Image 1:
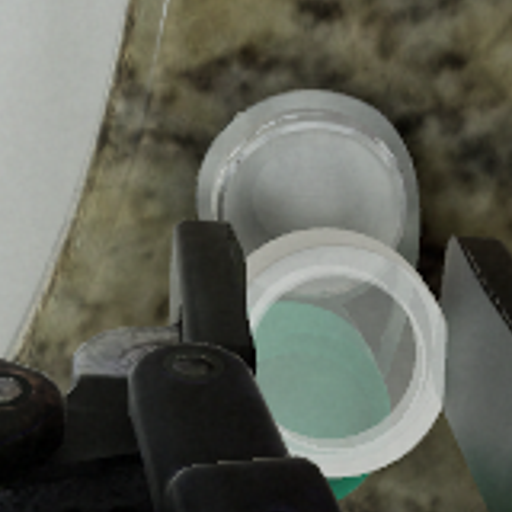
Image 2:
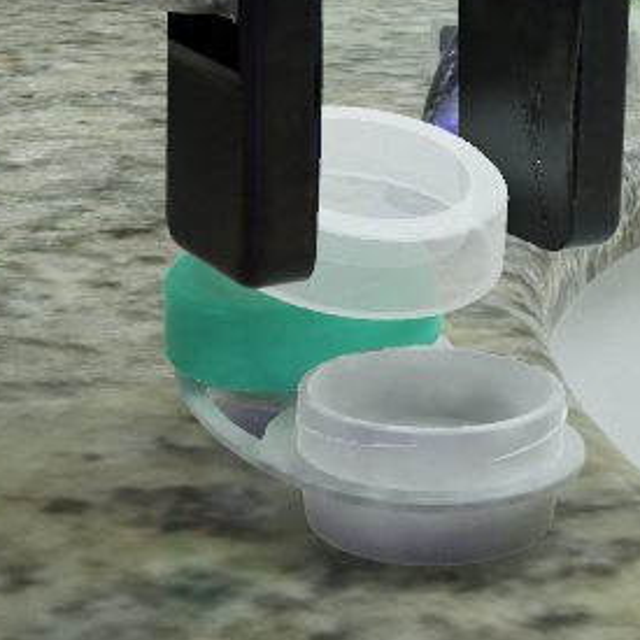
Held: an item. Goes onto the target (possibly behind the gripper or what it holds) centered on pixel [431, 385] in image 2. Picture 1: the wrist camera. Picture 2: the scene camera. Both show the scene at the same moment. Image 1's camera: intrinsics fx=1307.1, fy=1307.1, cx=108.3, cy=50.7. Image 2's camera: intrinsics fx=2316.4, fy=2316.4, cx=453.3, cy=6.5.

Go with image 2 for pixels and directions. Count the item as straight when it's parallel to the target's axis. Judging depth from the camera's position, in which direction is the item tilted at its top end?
Toward the camera's position
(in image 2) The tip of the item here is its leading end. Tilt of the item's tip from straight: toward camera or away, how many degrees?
Away, 13°
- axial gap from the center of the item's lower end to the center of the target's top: 12 mm
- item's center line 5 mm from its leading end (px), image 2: [360, 199]
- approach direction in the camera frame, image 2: [-0.02, 0.99, 0.16]
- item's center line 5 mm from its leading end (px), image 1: [330, 354]
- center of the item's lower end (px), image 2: [353, 241]
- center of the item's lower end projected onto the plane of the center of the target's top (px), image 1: [311, 305]
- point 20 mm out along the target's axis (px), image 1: [334, 275]
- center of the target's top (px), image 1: [311, 212]
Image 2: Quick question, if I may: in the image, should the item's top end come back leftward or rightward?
It should come back 8° leftward.
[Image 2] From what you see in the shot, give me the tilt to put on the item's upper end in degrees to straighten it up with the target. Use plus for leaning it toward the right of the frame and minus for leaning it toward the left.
-8°
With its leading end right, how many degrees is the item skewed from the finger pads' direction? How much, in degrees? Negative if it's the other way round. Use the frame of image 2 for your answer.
0
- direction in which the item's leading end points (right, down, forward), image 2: [-0.16, 0.91, 0.38]
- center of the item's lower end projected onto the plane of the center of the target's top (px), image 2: [352, 348]
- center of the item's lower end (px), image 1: [324, 345]
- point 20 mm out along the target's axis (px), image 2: [434, 192]
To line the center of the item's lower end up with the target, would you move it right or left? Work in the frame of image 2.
right
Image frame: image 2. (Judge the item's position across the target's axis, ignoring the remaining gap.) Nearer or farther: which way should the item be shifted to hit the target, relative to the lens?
Nearer
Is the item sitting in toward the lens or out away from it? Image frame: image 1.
out
